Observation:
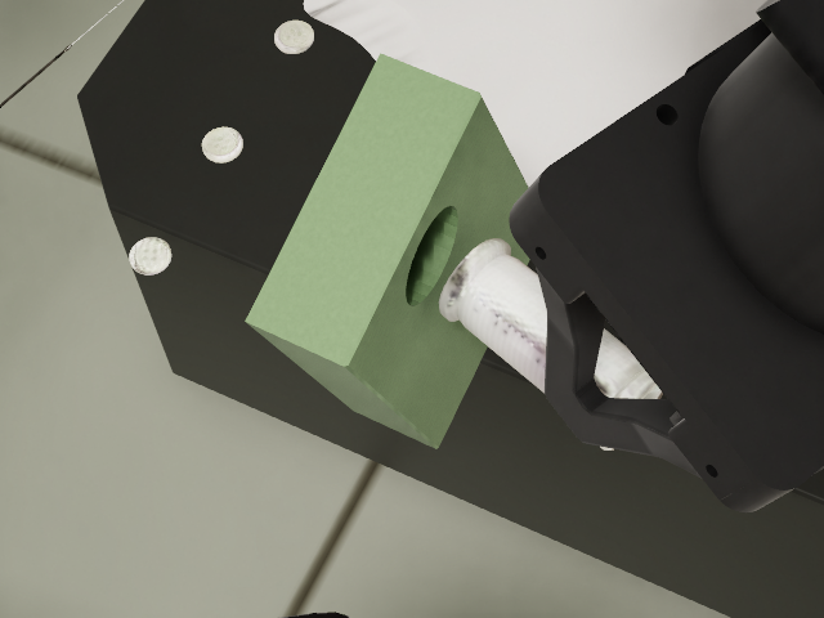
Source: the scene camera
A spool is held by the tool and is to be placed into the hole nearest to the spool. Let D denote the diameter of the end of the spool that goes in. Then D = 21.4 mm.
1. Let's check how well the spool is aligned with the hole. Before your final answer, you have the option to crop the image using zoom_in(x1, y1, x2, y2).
zoom_in(270, 50, 660, 440)
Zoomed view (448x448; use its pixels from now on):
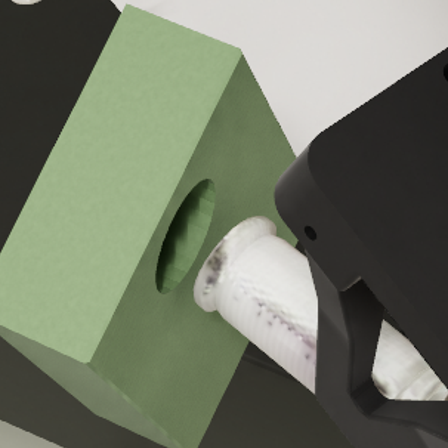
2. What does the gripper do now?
Swing the spool's back end 14° up in the image and 3° farther from the camera, pivoting on its leading end. Shift the spool 15 mm closer to the camera. Then push it straight in.
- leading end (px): [228, 257]
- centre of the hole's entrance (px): [185, 236]
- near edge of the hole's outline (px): [168, 228]
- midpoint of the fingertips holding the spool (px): [384, 386]
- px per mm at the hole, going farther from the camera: 1.6
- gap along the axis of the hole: 5 mm
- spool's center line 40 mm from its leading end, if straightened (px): [415, 338]
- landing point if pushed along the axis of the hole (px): [206, 248]
